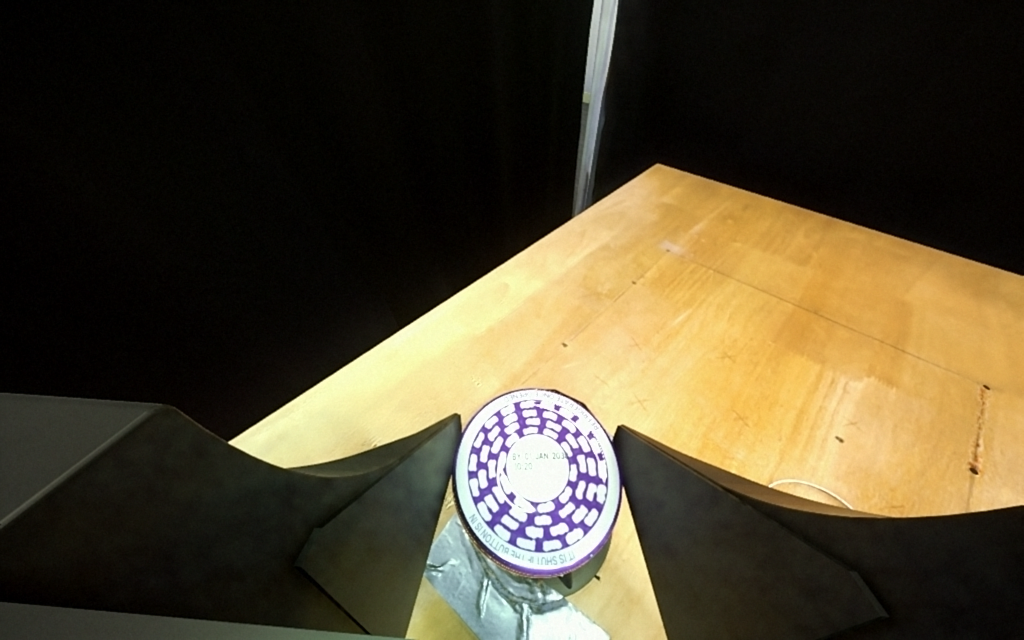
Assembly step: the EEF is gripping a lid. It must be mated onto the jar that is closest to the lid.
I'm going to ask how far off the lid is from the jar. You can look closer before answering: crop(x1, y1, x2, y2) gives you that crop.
crop(370, 310, 700, 640)
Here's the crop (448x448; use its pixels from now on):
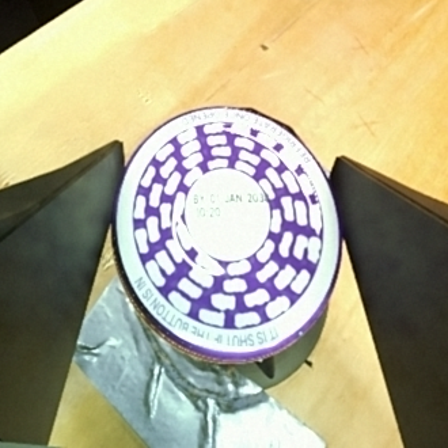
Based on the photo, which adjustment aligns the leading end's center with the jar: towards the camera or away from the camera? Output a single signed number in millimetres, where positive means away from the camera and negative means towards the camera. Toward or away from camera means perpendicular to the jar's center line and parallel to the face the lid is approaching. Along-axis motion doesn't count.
11.0
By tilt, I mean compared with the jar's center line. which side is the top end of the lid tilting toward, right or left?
right
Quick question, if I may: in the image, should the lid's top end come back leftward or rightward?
It should come back 6° leftward.
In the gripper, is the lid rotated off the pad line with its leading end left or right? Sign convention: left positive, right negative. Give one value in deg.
2
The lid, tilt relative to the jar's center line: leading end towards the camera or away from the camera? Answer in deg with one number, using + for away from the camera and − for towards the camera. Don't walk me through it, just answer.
1
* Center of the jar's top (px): (234, 188)
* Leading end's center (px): (224, 217)
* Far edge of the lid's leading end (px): (231, 113)
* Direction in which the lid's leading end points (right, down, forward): [-0.06, 0.61, 0.79]
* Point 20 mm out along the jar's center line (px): (236, 166)
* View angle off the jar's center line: 18°
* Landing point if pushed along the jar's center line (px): (224, 224)
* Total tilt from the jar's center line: 6°
